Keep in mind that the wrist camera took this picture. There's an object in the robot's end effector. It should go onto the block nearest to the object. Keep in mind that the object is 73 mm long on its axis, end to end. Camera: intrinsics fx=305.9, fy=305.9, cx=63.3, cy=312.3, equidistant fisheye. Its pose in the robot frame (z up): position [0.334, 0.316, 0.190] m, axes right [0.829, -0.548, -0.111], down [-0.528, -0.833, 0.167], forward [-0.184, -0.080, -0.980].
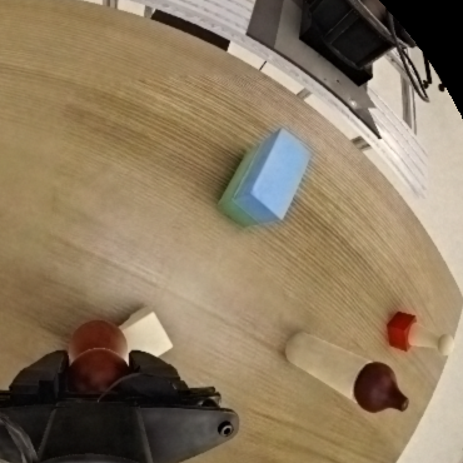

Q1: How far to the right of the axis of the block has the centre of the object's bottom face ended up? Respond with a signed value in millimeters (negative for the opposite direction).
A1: -17.5
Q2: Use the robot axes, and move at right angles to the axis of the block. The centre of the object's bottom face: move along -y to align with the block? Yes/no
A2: yes
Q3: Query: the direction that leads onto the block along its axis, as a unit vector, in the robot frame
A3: [0.00, 0.00, -1.00]
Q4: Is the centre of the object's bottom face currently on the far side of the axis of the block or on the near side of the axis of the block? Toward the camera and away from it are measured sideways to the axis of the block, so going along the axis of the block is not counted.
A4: near side
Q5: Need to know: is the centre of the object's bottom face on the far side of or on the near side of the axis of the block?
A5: near side
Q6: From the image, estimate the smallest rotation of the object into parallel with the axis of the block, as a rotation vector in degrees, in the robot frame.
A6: [0, -1, 0]
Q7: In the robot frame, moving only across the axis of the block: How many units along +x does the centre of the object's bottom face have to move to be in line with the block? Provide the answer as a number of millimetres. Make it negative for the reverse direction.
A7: 13.2
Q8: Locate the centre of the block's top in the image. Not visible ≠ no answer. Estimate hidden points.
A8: x=125, y=353
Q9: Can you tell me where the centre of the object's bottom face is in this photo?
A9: x=98, y=348
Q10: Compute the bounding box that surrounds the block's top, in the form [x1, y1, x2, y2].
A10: [75, 310, 173, 391]
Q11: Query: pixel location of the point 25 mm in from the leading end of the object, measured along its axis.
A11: x=98, y=360
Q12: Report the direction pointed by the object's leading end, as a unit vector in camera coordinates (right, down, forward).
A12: [0.10, -0.16, 0.98]
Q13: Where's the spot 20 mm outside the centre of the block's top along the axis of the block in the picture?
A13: x=127, y=362
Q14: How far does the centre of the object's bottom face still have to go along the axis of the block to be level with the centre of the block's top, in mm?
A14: Hard to tell at this size: roughly 0 to 14 mm. A closer look would help.
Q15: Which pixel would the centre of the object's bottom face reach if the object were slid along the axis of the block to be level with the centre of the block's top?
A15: x=98, y=347
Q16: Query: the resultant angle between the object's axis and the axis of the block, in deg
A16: 0.6
